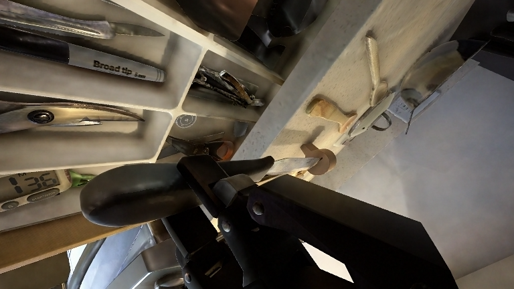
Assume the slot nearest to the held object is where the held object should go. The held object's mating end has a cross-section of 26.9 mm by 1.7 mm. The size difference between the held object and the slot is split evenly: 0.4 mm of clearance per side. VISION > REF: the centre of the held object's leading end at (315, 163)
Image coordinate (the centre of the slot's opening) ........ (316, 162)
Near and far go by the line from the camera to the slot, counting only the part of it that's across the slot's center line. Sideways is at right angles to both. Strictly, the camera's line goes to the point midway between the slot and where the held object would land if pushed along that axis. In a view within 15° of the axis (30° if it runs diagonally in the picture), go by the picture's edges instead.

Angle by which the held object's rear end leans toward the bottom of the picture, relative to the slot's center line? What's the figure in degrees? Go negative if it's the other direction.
-3
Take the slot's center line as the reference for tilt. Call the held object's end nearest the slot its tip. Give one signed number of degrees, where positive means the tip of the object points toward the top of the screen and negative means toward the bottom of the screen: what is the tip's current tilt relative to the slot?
-3
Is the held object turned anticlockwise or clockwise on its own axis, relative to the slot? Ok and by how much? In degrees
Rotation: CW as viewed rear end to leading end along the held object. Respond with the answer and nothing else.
6° anticlockwise
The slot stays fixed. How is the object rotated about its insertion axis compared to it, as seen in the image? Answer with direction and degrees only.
counterclockwise 6 degrees
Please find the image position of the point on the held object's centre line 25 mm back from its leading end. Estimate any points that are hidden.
(310, 164)
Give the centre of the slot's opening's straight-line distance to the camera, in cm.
32.4 cm
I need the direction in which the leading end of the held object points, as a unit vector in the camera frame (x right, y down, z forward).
[0.60, 0.01, 0.80]
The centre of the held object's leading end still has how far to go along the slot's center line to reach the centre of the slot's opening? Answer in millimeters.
Hard to tell at this size: probably 0 to 21 mm. A closer look would settle it.
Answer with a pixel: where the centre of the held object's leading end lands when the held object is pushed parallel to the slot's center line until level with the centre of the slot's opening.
(316, 162)
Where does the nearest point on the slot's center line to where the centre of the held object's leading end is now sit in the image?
(315, 163)
